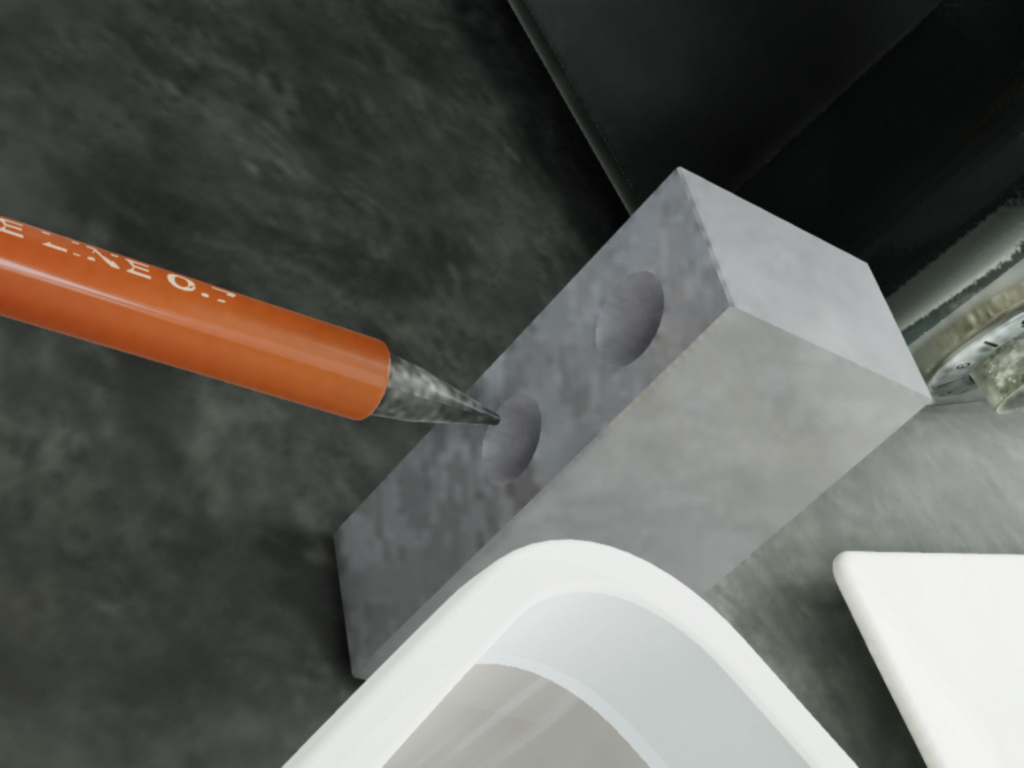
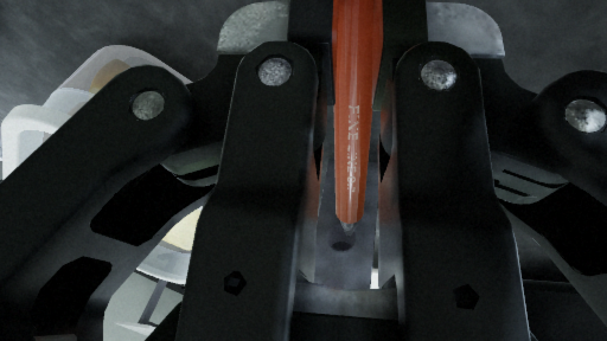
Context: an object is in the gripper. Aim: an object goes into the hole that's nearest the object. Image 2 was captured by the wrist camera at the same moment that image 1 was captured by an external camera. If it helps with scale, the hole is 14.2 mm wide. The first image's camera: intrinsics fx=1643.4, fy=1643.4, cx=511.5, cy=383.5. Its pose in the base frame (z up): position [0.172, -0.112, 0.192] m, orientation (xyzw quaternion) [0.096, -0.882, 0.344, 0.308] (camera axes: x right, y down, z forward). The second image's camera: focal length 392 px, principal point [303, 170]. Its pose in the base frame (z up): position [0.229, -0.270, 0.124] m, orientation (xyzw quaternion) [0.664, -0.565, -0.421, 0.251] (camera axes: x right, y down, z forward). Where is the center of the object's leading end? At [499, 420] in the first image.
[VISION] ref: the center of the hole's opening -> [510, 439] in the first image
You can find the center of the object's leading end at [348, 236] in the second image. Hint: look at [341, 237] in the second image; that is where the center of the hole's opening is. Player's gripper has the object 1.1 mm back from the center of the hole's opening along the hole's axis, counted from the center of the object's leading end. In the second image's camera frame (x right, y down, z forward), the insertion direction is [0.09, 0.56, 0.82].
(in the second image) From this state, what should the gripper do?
Swing the object's back end 4° toward the viewer, pivoting on its leading end. Move the object 3.7 mm to the left. Then push it straight in.
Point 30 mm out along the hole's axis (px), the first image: [340, 376]
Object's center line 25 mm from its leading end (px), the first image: [353, 375]
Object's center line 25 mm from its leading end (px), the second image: [349, 208]
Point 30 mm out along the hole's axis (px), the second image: [340, 207]
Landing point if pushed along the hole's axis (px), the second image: [348, 237]
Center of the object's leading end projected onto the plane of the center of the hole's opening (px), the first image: [504, 423]
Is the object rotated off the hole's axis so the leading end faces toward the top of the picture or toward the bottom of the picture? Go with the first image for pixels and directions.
Up
